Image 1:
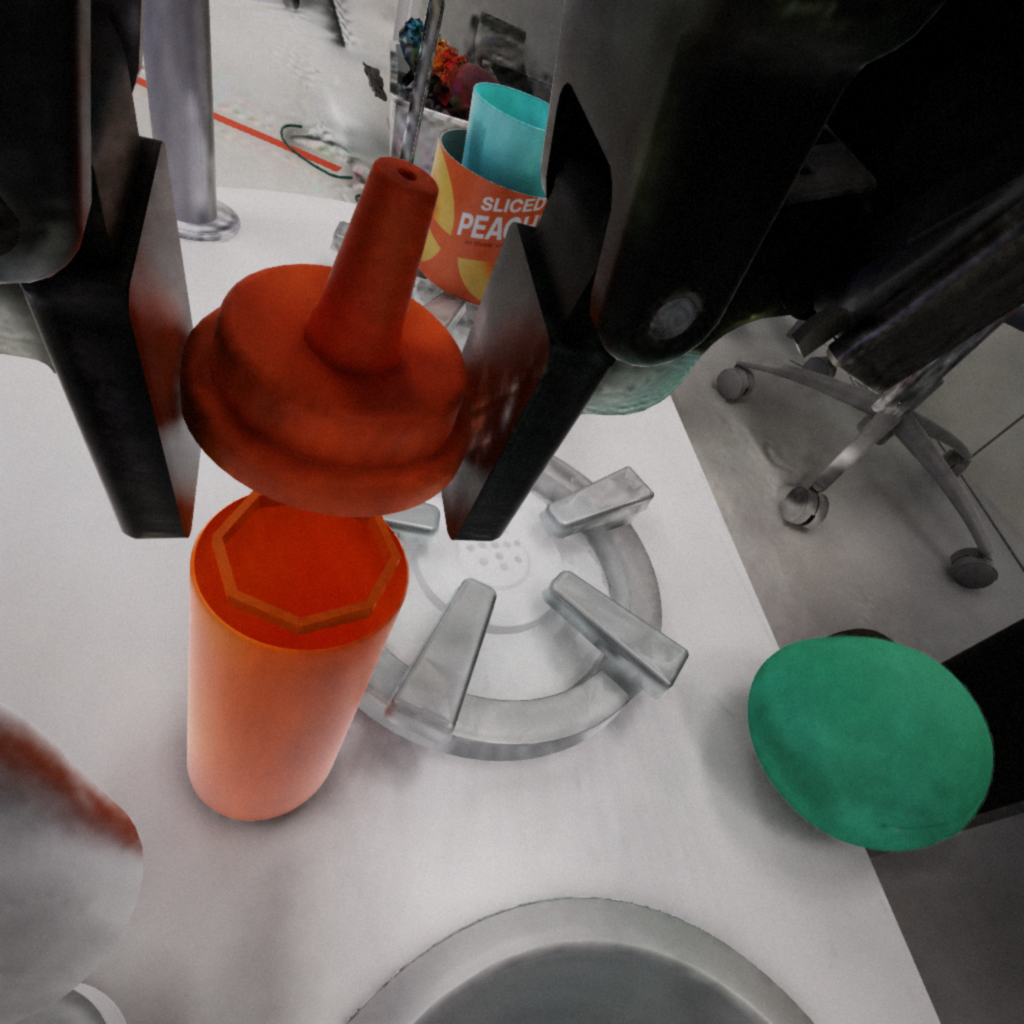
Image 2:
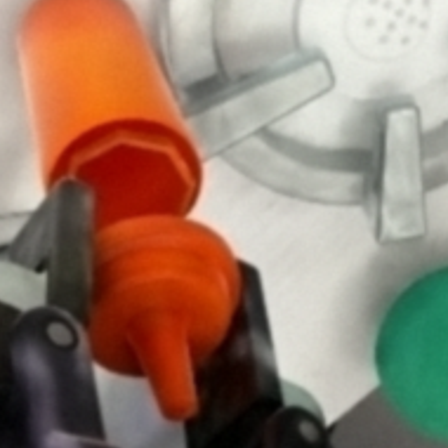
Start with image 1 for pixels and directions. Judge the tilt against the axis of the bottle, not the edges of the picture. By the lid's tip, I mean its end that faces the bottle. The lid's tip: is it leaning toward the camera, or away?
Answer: away
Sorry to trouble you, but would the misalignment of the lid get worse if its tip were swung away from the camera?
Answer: Yes
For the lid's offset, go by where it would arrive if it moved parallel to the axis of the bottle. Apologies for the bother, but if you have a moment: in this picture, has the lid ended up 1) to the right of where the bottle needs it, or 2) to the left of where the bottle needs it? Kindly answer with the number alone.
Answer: 1
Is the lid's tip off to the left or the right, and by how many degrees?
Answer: The left, 3.3°
